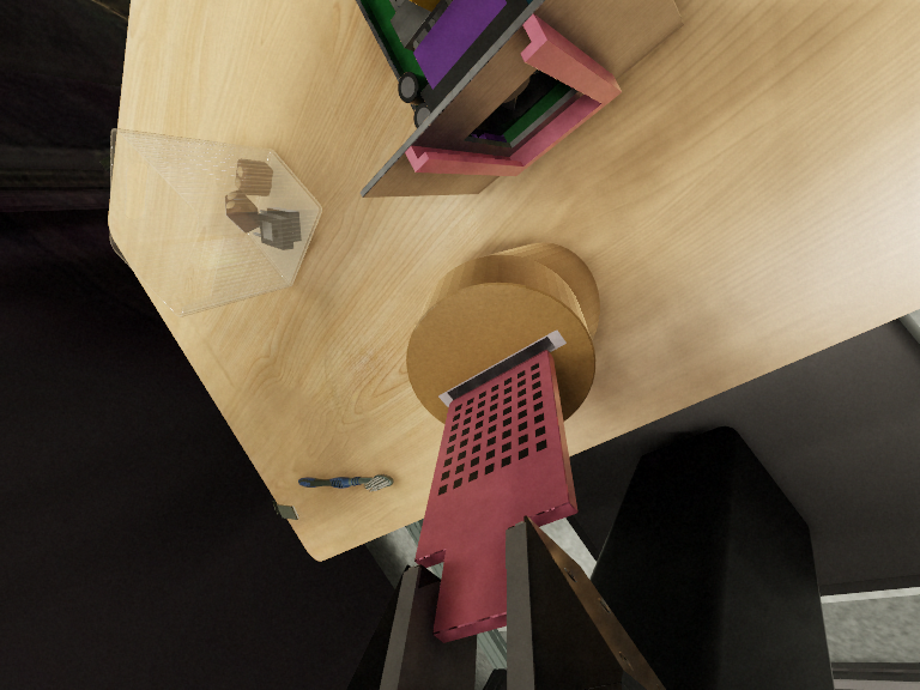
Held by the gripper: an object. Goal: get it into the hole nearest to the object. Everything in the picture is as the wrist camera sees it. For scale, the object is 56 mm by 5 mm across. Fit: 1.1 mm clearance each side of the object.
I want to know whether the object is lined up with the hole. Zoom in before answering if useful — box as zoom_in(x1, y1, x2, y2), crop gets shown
zoom_in(240, 210, 720, 690)
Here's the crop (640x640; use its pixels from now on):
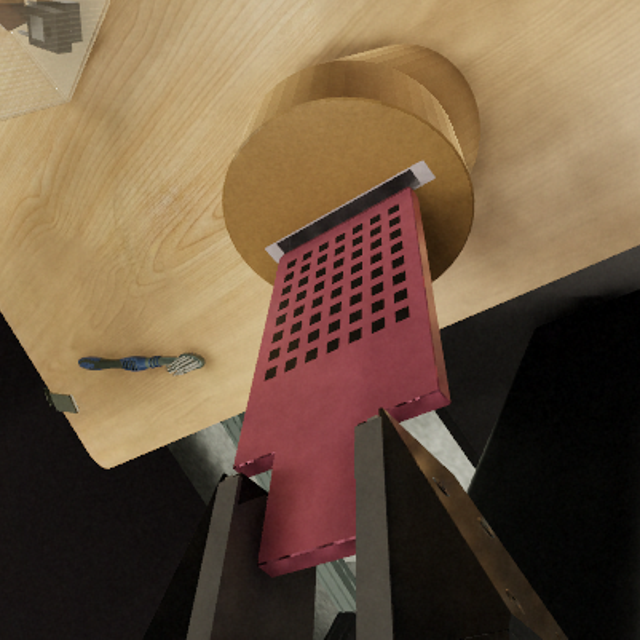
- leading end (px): (345, 225)
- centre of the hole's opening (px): (345, 215)
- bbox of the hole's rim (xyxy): [275, 168, 421, 256]
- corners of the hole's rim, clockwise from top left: (275, 243), (410, 168), (421, 184), (287, 256)
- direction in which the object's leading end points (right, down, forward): [0.11, -0.48, 0.87]
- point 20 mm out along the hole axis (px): (343, 249)
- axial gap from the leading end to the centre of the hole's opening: 2.4 mm
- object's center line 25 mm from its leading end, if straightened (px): (343, 269)
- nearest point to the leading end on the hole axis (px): (344, 219)
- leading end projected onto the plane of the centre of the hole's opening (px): (345, 221)
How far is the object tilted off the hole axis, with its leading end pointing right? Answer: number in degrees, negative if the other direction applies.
+1
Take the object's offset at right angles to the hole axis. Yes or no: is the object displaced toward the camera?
No
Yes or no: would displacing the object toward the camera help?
Yes
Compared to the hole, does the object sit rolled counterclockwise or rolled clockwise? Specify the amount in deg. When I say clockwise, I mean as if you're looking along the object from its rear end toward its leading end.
0°
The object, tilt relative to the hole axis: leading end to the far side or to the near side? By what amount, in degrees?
1° to the far side
